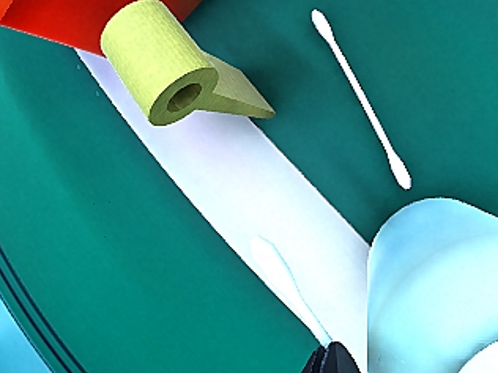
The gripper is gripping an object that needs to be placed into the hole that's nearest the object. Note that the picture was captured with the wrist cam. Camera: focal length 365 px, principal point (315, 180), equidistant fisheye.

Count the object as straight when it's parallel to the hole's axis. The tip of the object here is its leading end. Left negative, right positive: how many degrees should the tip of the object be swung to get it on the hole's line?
-6°
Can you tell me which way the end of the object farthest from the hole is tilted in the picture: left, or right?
Left
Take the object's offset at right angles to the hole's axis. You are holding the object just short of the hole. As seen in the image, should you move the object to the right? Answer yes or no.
Yes
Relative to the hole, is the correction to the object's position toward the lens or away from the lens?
Away from the lens
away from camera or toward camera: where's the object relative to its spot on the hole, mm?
toward camera, 2.5 mm
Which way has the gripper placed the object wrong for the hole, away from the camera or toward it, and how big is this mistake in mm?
Toward the camera, 2.5 mm.
